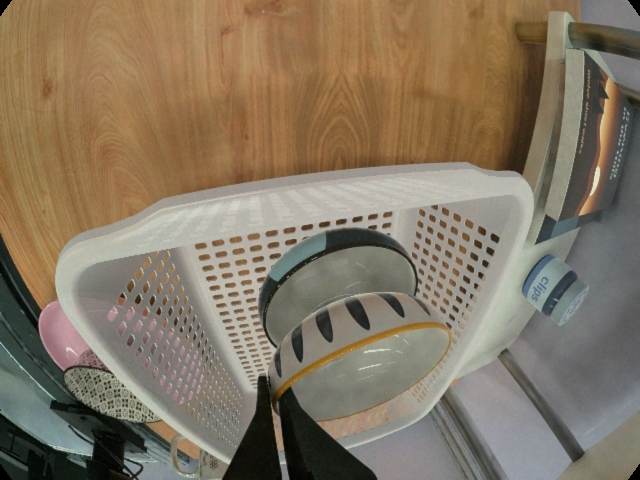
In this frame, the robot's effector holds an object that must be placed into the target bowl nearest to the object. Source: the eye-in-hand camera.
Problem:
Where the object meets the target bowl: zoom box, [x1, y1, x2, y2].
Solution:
[190, 170, 460, 440]
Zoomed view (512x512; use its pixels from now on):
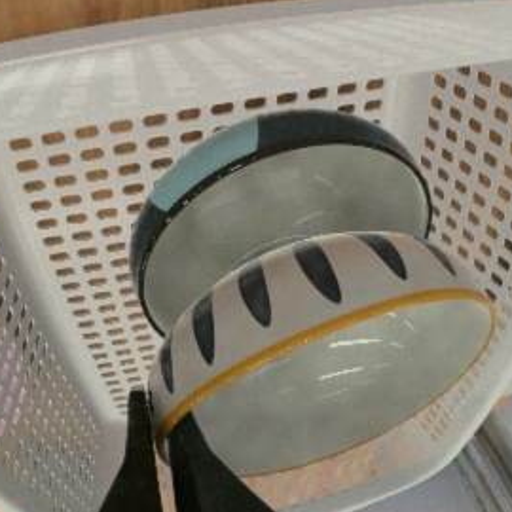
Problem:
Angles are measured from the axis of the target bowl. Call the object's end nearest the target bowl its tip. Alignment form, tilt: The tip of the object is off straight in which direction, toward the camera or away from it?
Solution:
The tip is off straight by 4° toward the camera.
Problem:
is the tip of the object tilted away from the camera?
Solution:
no
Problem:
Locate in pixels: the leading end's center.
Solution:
[283, 283]
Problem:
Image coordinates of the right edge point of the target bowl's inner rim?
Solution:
[428, 206]
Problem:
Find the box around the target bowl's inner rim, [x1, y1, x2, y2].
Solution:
[145, 146, 428, 359]
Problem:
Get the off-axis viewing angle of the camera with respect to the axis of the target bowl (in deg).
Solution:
51
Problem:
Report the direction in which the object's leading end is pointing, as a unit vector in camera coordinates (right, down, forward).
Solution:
[-0.28, -0.56, 0.78]
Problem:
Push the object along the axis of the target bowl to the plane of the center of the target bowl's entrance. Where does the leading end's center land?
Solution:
[280, 277]
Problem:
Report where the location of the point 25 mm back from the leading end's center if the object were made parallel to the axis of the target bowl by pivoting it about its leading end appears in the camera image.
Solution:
[307, 337]
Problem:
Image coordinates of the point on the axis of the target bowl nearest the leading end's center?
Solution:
[299, 277]
